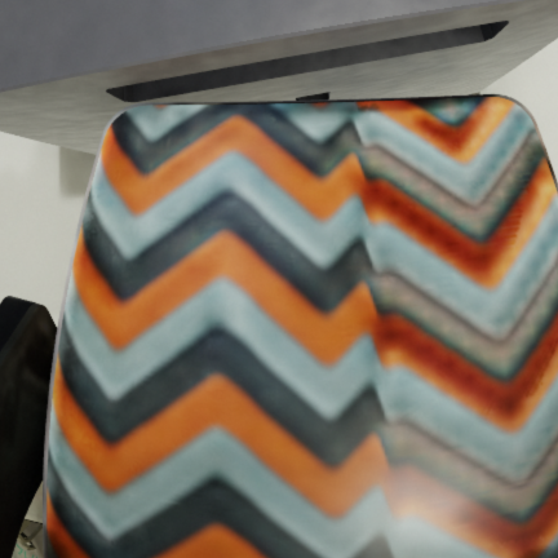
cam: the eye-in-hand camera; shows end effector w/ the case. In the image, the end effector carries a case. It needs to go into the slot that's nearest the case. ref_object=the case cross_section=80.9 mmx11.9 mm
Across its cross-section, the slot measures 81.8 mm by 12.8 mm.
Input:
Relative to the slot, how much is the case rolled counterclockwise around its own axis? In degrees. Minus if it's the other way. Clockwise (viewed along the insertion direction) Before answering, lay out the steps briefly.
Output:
Across its leading end, its midline runs from x=132, y=117 to x=505, y=108
Matched to the slot, that would run from x=134, y=121 to x=506, y=104
So it's rolled about 2° clockwise
So: -2
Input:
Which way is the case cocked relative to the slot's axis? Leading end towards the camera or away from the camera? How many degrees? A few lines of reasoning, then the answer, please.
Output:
If it were straight, the case would be seen about 80° from end-on
It's seen about 53° from end-on
Its rear end leans 80 - 53 = 27° towards the camera, so its leading end points away from the camera
So: 27 deg away
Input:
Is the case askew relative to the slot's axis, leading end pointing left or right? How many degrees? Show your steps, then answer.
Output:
Leading end at x=319, y=116
50 mm back along its center line: x=329, y=397
If it were straight, that would be at x=368, y=366
The difference has a component of 37.3 px left
At about 6.1 px/mm, that's 37.3 / 6.1 = 6.1 mm
Its rear end leans asin(6.1 / 50) = 7° that way, so its leading end points right
So: 7 deg right
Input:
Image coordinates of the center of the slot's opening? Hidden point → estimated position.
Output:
x=311, y=63
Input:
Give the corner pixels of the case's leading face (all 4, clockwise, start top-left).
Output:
x=122, y=99, x=514, y=89, x=496, y=125, x=141, y=134
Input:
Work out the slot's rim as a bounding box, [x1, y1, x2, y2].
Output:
[102, 19, 512, 103]
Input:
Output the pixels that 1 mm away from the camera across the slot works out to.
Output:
1.5
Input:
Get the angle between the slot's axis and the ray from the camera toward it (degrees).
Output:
74
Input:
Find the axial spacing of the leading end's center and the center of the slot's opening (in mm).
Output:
10.6
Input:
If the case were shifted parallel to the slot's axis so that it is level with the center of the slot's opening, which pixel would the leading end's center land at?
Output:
x=309, y=63
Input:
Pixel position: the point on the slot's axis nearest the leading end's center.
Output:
x=320, y=115
